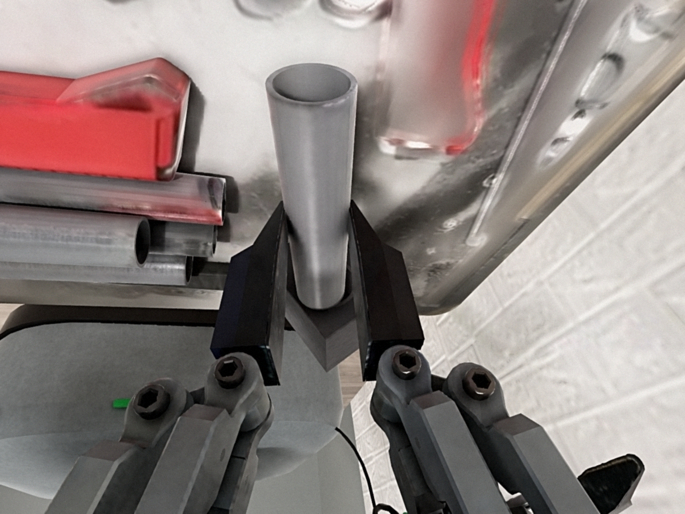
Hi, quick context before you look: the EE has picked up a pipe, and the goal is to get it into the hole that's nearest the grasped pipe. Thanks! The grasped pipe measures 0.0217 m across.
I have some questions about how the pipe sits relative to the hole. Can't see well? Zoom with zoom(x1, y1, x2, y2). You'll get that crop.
zoom(160, 80, 480, 400)
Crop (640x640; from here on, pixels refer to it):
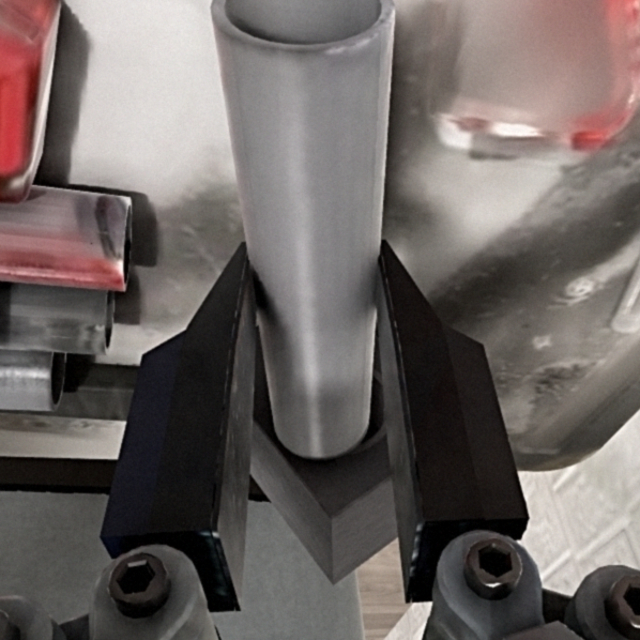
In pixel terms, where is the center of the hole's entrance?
(336, 404)
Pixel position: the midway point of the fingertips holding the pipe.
(314, 250)
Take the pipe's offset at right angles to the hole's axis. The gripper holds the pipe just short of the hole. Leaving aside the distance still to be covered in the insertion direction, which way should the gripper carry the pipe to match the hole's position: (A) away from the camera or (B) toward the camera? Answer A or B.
A
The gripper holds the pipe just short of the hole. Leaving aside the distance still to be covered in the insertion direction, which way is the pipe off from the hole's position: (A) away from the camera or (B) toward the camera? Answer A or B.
B
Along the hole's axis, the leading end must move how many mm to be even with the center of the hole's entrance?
8 mm
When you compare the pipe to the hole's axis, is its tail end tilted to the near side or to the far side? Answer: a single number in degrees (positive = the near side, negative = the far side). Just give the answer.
1
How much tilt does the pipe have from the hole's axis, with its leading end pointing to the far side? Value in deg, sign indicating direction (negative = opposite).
1
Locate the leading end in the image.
(321, 417)
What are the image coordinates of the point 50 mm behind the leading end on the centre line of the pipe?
(314, 258)
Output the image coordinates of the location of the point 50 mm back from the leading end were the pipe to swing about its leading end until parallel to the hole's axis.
(314, 253)
